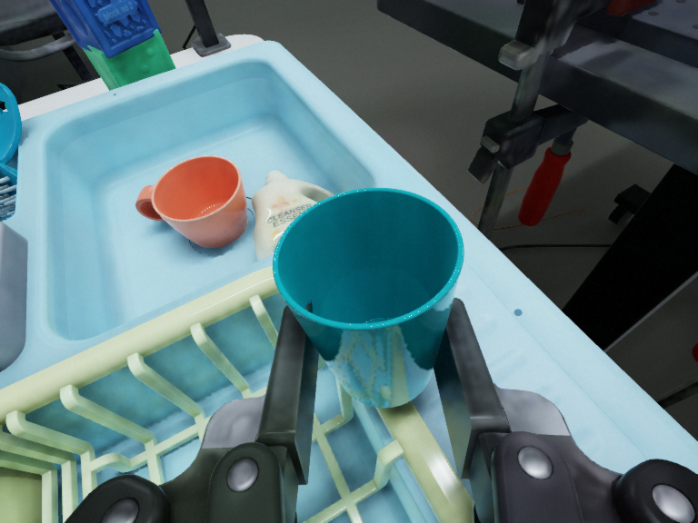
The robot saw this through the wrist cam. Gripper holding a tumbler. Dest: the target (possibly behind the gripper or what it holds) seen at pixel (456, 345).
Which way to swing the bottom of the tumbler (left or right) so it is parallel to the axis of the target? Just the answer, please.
Left
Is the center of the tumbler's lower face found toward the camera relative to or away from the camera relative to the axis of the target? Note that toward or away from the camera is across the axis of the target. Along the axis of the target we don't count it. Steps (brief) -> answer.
Bottom at [383, 360], target at [456, 345]
Gap along the axis ≈ 14.2 mm
Pushed straight on, it lands at [384, 375]
Its miss has a component of 44.8 px toward the camera
Scale that way ≈ 2.67 px/mm
Offset = 44.8 / 2.67 = 16.8 mm
Answer: Toward
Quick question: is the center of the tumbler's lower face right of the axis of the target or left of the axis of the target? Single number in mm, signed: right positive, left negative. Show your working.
Bottom at [383, 360], target at [456, 345]
Gap along the axis ≈ 14.2 mm
Pushed straight on, it lands at [384, 375]
Its miss has a component of 66.5 px left
Scale that way ≈ 2.89 px/mm
Offset = 66.5 / 2.89 = 23.0 mm
Answer: -23.0
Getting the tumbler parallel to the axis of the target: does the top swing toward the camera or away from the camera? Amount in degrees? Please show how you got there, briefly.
Bottom at [383, 360]
50 mm back along its center line: [366, 255]
If it were straight, that would be at [378, 272]
The difference has a component of 15.1 px away from the camera
At about 3.83 px/mm, that's 15.1 / 3.83 = 3.9 mm
Its top leans asin(3.9 / 50) = 4° that way, so its bottom points toward the camera
Answer: Toward, 4°
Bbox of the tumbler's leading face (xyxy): [336, 319, 433, 409]
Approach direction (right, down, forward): [0.10, 0.59, 0.80]
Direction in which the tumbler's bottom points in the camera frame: [0.15, 0.66, 0.74]
